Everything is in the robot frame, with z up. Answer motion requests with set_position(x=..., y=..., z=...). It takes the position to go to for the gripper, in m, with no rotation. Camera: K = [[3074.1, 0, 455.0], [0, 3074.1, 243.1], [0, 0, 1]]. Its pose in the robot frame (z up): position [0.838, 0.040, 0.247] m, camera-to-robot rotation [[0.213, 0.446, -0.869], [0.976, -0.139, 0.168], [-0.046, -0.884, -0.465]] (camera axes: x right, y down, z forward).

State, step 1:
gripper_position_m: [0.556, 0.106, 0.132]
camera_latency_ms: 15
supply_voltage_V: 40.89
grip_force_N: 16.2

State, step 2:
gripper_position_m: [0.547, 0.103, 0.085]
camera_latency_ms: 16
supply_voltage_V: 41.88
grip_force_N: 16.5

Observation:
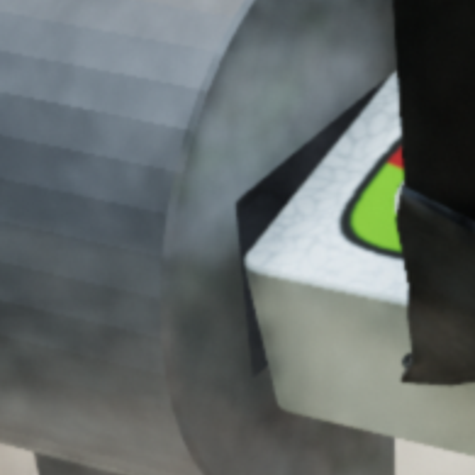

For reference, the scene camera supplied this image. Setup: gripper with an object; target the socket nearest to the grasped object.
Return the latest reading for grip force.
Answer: 16.5 N

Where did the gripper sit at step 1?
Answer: [0.556, 0.106, 0.132]

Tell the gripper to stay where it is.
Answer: set_position(x=0.547, y=0.103, z=0.085)

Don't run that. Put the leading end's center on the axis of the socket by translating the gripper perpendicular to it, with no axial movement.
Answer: set_position(x=0.546, y=0.104, z=0.086)
